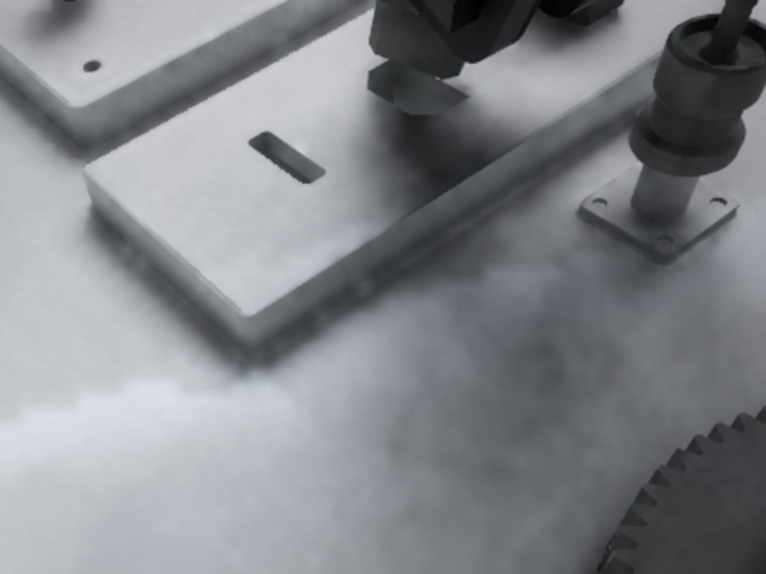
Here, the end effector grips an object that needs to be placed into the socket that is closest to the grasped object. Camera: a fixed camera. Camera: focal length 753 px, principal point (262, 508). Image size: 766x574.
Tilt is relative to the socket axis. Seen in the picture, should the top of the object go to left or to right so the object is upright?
left
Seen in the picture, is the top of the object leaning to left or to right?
right
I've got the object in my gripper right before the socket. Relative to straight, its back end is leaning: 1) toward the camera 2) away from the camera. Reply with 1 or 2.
1
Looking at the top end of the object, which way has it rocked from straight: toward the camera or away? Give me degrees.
Toward the camera, 7°
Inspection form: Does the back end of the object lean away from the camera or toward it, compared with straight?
The back end leans 7° toward the camera.
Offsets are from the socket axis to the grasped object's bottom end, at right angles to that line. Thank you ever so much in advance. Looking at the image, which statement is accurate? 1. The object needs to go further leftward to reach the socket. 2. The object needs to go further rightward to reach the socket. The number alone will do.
1
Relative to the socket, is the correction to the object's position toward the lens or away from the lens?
Toward the lens
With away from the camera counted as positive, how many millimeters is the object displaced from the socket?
2.0 mm
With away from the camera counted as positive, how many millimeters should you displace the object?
-2.0 mm
